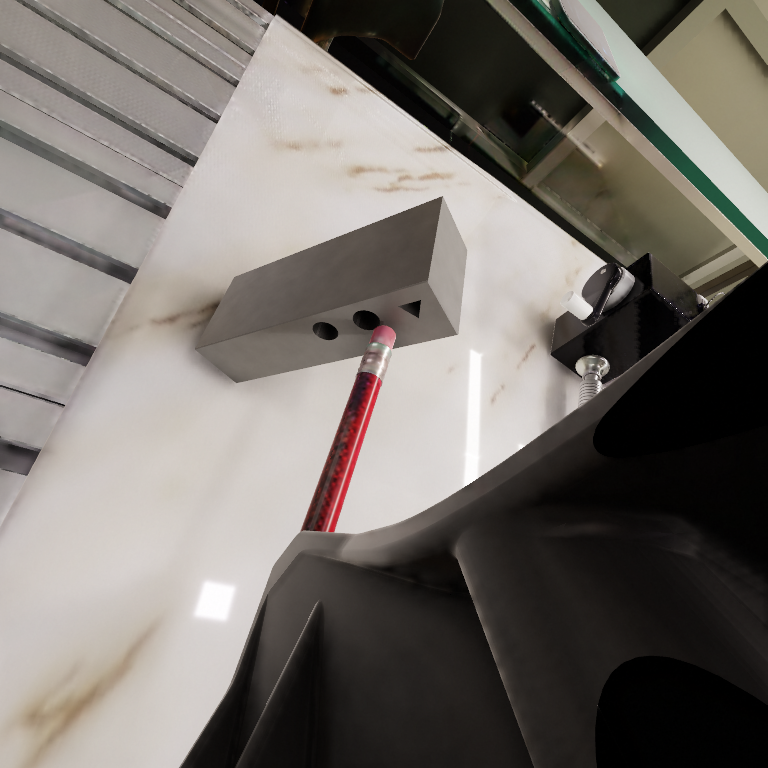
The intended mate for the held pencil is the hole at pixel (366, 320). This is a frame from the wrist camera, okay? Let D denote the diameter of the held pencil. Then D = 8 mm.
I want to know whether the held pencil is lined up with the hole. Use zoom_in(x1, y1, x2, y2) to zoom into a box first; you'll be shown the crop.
zoom_in(310, 290, 450, 430)
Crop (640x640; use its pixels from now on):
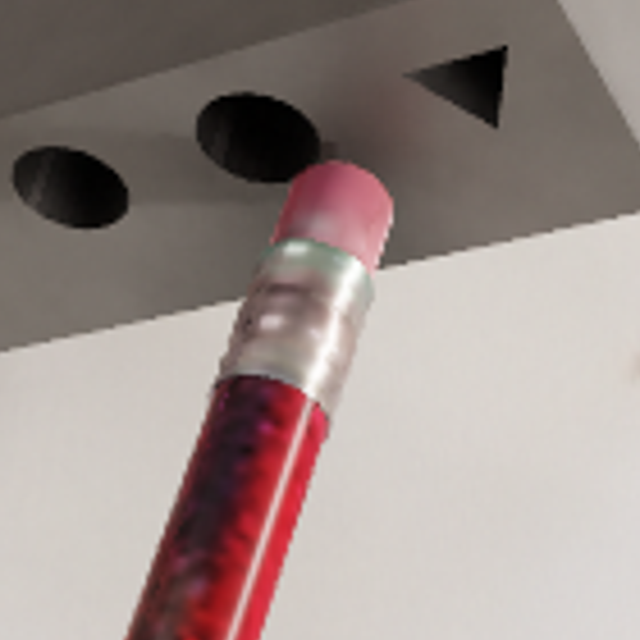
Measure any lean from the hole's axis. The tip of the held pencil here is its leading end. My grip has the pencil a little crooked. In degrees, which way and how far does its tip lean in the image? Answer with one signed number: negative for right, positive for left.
-4°
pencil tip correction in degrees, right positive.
-4
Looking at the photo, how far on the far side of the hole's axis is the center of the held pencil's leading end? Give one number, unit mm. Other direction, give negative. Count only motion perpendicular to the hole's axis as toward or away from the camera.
0
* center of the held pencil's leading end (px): [345, 191]
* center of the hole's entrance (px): [258, 139]
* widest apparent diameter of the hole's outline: 130 px
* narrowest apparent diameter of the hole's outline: 87 px
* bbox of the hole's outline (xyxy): [195, 92, 321, 183]
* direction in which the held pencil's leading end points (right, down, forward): [0.25, -0.79, 0.57]
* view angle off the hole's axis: 48°
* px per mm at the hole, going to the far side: 9.9
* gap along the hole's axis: 2 mm
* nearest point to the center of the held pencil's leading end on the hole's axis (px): [251, 163]
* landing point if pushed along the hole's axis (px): [350, 167]
